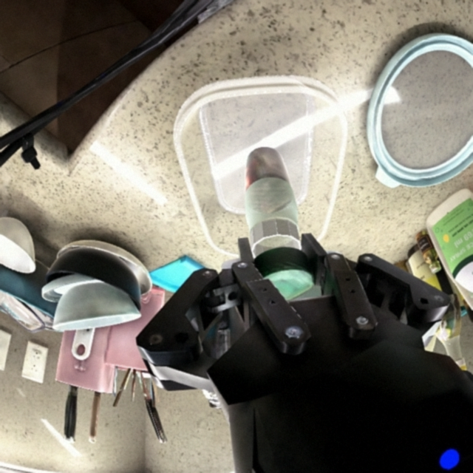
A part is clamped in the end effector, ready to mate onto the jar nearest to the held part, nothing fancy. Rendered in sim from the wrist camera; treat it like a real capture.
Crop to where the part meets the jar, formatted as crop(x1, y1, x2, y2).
crop(240, 210, 340, 310)
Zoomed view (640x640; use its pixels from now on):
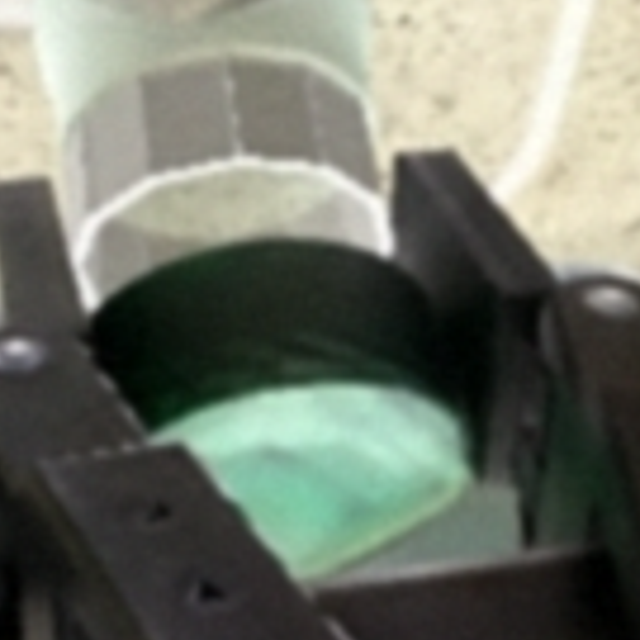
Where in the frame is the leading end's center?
(248, 364)
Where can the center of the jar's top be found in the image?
(232, 257)
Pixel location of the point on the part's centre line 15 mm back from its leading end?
(273, 483)
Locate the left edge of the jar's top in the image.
(71, 278)
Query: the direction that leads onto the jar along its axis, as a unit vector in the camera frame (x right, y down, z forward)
[-0.01, -0.80, 0.61]
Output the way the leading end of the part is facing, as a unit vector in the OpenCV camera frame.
[-0.07, -0.72, 0.69]
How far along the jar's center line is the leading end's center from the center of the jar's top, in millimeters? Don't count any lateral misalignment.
13 mm
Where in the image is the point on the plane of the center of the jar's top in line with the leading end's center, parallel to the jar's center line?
(234, 259)
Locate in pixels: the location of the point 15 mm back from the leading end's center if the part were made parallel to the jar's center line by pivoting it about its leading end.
(263, 492)
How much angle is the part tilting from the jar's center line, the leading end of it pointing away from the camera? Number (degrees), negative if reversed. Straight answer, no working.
6
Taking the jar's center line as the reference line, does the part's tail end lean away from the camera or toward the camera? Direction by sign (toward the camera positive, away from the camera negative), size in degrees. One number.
6
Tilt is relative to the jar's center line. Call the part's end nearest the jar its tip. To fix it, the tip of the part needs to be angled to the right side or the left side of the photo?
It needs to be angled to the right side.
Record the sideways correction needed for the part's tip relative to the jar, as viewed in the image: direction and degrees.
Right, 4°
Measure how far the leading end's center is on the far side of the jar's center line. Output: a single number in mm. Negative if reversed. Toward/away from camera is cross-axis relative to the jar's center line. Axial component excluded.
0
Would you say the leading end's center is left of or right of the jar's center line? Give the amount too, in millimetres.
0 mm
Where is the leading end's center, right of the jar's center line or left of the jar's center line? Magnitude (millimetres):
0 mm
